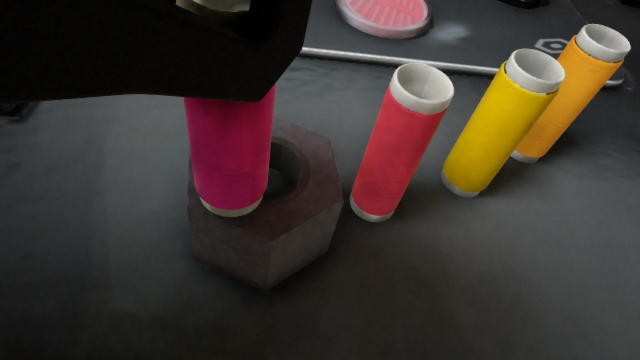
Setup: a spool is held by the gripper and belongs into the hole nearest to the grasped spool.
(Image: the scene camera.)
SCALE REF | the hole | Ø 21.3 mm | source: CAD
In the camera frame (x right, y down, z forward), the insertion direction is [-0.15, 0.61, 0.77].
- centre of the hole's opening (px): (265, 168)
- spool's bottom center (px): (231, 191)
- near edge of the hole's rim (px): (264, 198)
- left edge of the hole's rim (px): (227, 166)
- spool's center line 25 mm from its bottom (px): (230, 125)
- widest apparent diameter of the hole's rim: 75 px
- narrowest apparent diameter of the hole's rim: 57 px
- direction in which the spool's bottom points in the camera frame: [-0.15, 0.61, 0.77]
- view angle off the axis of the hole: 40°
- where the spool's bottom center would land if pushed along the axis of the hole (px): (231, 193)
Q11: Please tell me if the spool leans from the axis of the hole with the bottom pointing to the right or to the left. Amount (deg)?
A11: 0°
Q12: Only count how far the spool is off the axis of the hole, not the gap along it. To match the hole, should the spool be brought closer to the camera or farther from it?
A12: Farther
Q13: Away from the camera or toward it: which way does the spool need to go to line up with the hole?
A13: away
